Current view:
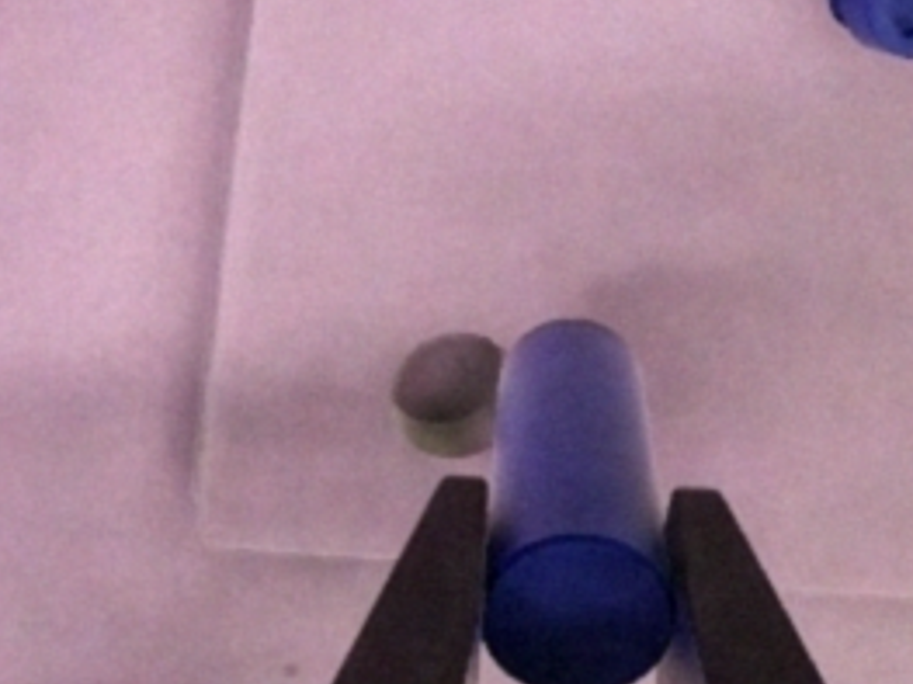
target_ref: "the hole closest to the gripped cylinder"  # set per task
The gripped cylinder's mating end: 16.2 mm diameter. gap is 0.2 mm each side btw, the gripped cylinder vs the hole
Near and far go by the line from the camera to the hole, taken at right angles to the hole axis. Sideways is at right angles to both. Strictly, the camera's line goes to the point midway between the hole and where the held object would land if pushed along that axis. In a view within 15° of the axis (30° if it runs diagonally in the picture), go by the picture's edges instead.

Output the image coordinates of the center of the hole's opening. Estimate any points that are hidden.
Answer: (456, 396)

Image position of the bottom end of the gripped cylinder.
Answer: (571, 383)

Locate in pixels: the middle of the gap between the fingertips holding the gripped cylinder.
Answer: (558, 513)

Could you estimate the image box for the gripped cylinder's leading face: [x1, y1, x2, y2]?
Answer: [500, 316, 642, 447]

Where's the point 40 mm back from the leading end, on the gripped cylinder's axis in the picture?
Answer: (573, 560)

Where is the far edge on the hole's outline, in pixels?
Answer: (489, 448)

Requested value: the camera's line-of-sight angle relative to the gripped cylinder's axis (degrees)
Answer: 23 deg

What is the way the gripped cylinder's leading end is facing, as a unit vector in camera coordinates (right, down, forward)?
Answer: [0.07, -0.49, 0.87]

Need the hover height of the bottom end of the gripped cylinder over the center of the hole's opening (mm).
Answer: 20.0 mm

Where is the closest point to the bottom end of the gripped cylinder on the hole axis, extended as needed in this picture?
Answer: (483, 451)

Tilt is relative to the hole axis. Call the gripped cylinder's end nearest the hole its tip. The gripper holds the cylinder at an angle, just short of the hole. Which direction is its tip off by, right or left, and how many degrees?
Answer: Right, 13 degrees

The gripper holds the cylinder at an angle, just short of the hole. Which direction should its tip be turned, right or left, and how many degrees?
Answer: Left, 13 degrees

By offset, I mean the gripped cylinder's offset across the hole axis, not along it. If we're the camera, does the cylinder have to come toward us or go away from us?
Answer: away from us

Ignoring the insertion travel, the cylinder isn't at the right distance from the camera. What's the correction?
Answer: Move it farther from the camera.
